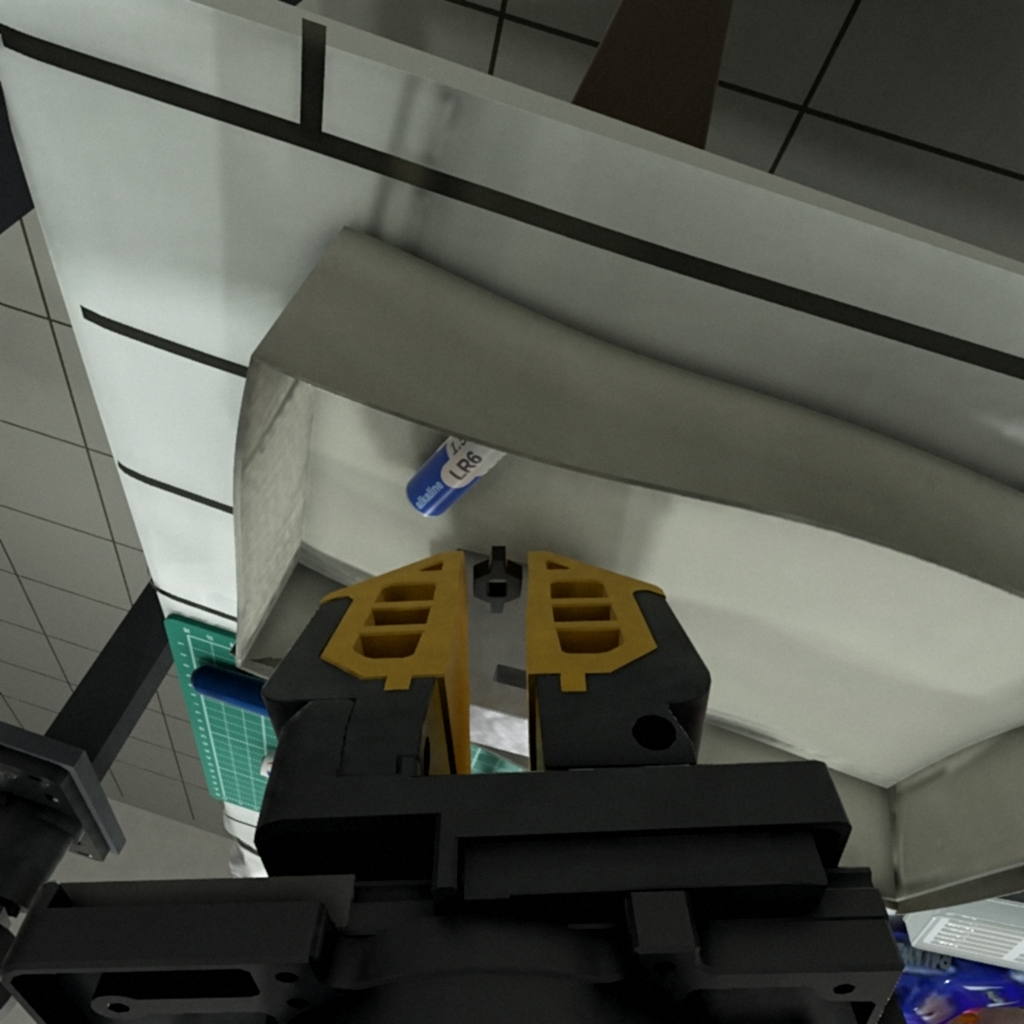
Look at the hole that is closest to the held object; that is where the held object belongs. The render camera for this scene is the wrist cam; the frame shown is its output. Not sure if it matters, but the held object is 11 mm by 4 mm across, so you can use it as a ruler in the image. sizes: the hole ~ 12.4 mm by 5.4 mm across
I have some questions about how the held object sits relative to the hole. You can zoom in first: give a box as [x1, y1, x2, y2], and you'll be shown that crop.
[370, 490, 630, 750]
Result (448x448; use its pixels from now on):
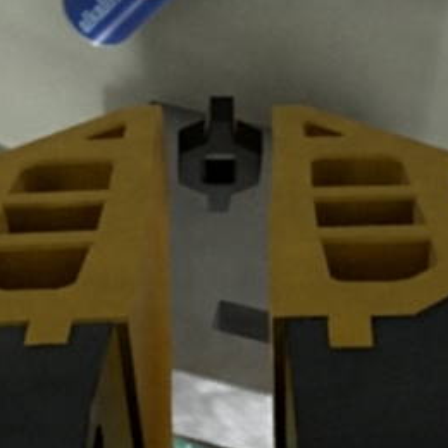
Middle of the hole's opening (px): [253, 323]
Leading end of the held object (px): [217, 201]
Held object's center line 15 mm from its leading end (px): [220, 145]
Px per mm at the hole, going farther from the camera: 5.8
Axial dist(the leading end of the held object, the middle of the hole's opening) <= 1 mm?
No
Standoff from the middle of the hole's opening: 30 mm
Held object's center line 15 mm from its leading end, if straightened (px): [221, 137]
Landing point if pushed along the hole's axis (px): [211, 307]
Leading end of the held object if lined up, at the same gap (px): [264, 218]
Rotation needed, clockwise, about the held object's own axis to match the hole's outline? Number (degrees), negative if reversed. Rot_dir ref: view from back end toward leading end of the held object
16
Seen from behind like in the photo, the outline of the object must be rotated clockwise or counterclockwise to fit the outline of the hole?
clockwise
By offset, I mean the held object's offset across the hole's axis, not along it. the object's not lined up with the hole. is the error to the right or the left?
to the left
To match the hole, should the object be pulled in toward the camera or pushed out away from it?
Pulled in
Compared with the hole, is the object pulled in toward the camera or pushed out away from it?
Pushed out
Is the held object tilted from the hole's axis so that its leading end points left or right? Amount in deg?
0 deg
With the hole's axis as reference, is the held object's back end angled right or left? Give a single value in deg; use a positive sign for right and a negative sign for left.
0
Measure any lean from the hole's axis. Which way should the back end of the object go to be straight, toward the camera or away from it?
Away from the camera, by 5°.
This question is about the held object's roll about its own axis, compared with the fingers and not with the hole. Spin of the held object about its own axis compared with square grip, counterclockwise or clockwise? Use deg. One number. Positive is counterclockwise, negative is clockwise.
0
